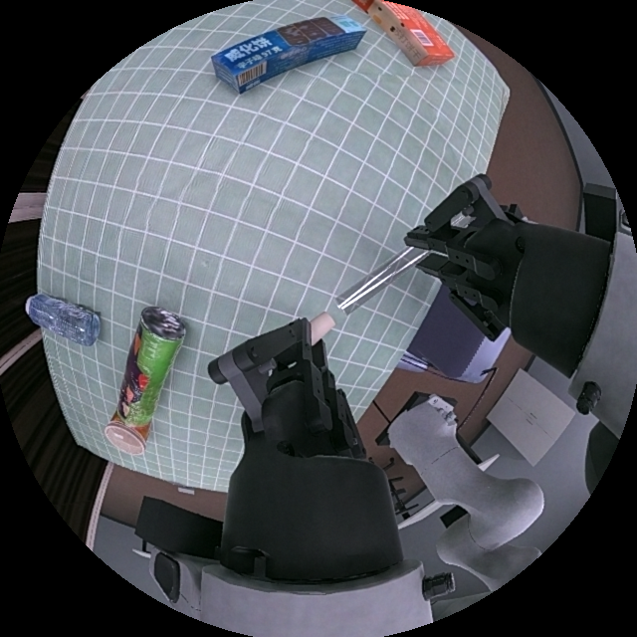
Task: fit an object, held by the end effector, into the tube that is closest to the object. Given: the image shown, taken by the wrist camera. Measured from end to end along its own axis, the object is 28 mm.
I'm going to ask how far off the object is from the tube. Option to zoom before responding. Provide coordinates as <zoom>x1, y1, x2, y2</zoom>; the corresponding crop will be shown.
<zoom>280, 260, 380, 360</zoom>
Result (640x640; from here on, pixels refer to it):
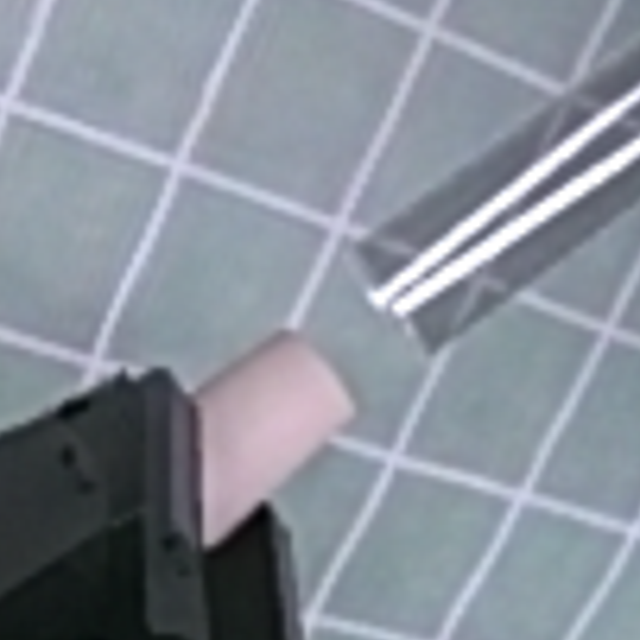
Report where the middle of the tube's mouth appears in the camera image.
[382, 308]
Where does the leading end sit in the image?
[322, 369]
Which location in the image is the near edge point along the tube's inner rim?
[386, 304]
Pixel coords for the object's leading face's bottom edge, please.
[357, 413]
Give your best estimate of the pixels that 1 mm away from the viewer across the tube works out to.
0.6
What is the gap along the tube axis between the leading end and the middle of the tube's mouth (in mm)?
11.7 mm
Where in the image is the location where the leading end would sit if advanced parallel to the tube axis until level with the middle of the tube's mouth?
[390, 318]
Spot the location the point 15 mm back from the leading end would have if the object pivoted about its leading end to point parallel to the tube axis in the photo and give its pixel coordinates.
[234, 433]
